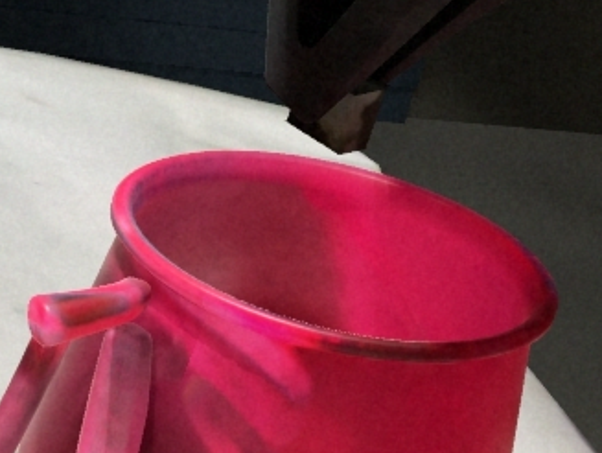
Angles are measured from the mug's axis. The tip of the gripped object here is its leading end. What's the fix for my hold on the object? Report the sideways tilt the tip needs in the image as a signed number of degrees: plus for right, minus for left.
3.3°
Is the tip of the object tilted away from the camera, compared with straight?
Yes
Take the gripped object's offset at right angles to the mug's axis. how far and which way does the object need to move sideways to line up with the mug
7.2 mm right
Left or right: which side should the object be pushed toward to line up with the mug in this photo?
right
